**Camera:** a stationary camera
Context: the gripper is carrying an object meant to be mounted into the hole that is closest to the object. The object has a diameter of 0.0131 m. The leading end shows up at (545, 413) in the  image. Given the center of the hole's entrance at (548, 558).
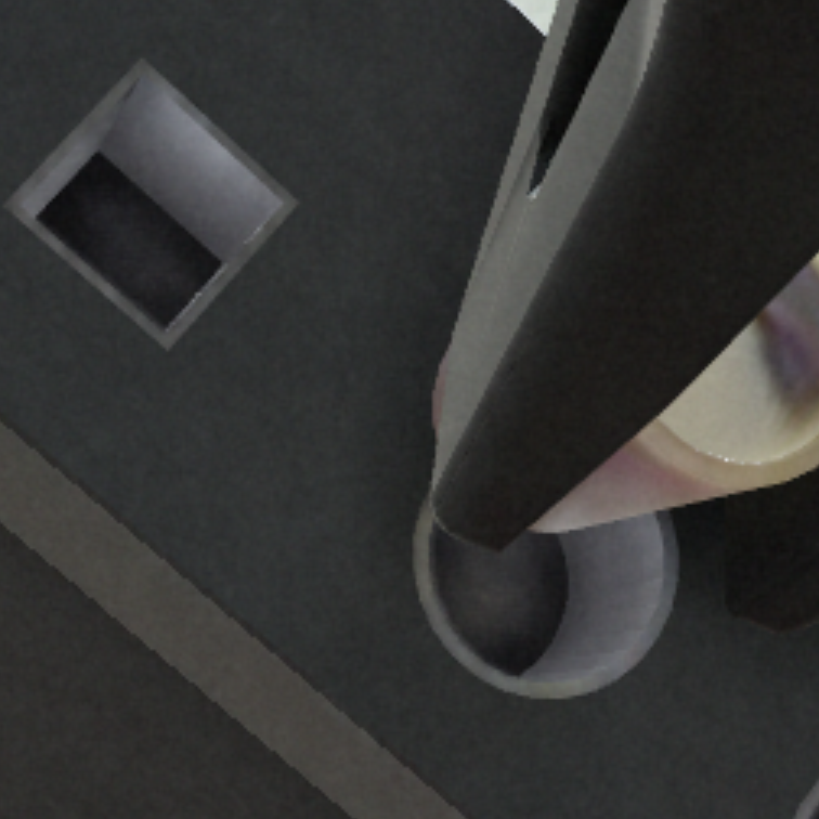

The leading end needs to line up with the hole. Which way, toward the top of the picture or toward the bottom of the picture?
Down
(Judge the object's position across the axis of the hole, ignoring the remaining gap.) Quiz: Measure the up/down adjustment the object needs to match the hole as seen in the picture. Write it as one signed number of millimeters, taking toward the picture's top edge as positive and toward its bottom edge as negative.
-7.6 mm
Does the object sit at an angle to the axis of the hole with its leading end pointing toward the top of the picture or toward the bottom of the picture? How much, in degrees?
Up, 1°
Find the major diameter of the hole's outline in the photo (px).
249 px
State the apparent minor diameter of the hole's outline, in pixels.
232 px
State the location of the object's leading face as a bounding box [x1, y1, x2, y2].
[431, 295, 655, 532]
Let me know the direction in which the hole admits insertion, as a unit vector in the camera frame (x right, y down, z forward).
[-0.36, 0.05, 0.93]
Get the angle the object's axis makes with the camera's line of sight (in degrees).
21°
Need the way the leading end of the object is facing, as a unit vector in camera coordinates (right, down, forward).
[-0.36, 0.03, 0.93]
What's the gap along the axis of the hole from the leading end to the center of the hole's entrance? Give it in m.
0.0022 m
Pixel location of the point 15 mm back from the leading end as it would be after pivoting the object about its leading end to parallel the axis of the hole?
(645, 370)
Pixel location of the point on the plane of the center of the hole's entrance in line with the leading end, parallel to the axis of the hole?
(532, 419)
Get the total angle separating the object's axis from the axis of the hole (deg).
1°
